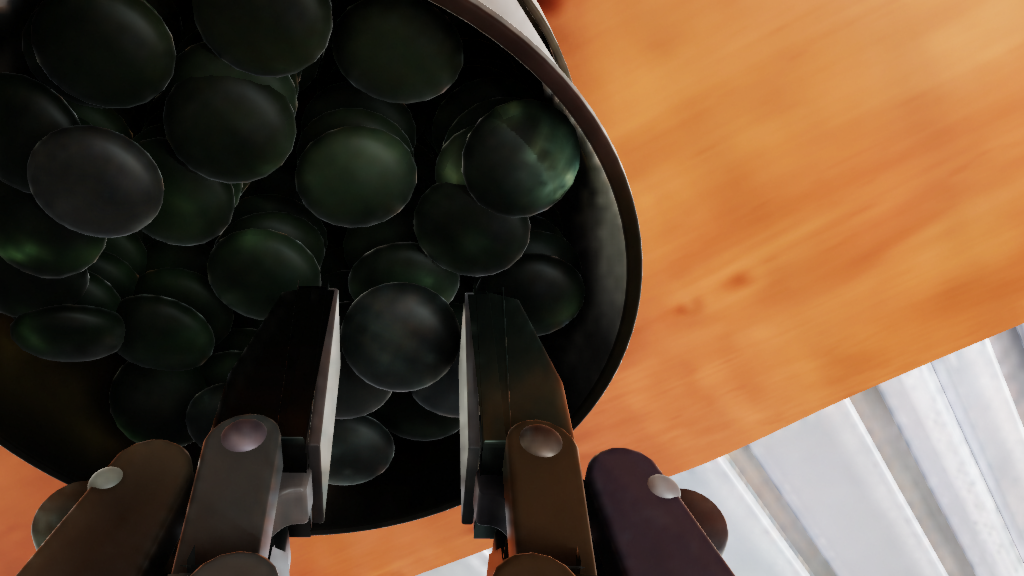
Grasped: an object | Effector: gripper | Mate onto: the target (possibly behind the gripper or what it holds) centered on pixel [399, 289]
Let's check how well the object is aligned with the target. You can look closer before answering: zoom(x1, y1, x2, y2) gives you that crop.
zoom(300, 210, 520, 430)
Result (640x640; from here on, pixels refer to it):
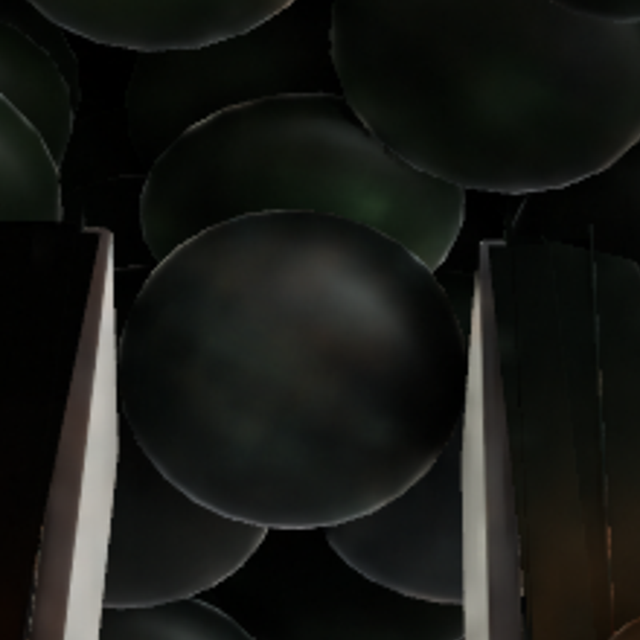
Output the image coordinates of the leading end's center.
[294, 358]
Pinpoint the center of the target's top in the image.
[288, 230]
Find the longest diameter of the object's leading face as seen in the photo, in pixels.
344 px
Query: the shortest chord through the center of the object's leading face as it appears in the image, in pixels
306 px
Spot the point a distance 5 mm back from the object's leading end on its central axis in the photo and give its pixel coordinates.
[292, 395]
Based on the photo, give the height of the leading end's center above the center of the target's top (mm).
10 mm
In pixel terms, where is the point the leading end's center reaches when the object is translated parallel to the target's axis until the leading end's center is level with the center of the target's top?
[297, 254]
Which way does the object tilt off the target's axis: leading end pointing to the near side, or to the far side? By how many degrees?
far side, 16 degrees
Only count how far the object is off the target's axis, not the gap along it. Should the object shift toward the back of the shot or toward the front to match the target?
Toward the front
